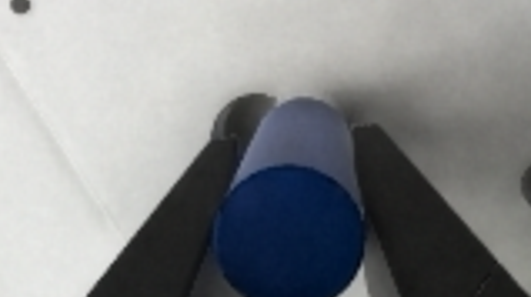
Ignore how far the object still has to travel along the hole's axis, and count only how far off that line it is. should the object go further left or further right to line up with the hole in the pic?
further left
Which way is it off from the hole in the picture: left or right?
Right
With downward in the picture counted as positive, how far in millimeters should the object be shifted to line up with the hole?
+1 mm
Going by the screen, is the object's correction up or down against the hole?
The correction is down on the screen.
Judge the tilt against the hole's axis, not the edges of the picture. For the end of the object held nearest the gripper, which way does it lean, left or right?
right
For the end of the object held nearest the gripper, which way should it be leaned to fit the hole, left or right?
left
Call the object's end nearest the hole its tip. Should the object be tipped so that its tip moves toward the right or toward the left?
Its tip should move toward the right.
